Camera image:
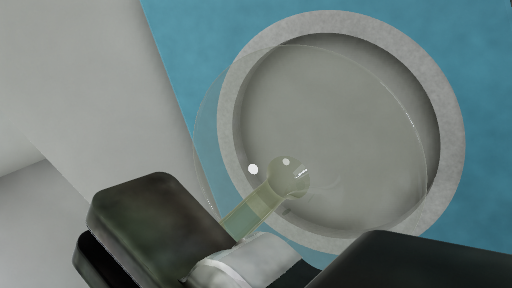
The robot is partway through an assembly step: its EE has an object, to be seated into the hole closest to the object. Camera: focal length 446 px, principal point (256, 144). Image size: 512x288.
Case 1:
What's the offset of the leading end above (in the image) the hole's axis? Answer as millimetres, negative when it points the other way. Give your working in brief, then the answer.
Leading end at (297, 168), hole at (325, 142)
Gap along the axis ≈ 32.2 mm
Pushed straight in, it lands at (328, 140)
Its miss has a component of 2.8 px toward the top of the picture
Scale that way ≈ 2.35 px/mm
Offset = 2.8 / 2.35 = 1.2 mm
Answer: +1.2
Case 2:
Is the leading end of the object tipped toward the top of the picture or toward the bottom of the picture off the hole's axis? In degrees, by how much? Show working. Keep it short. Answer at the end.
Leading end at (297, 168)
30 mm back along its center line: (257, 205)
If it were straight, that would be at (258, 206)
The difference has a component of 0.5 px toward the top of the picture
At about 3.14 px/mm, that's 0.5 / 3.14 = 0.2 mm
Its back end leans asin(0.2 / 30) = 0° that way
Answer: 0 degrees
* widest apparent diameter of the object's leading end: 248 px
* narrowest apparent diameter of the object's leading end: 214 px
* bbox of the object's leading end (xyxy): [196, 44, 427, 276]
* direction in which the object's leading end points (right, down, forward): [0.45, -0.30, 0.84]
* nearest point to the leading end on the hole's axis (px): (294, 171)
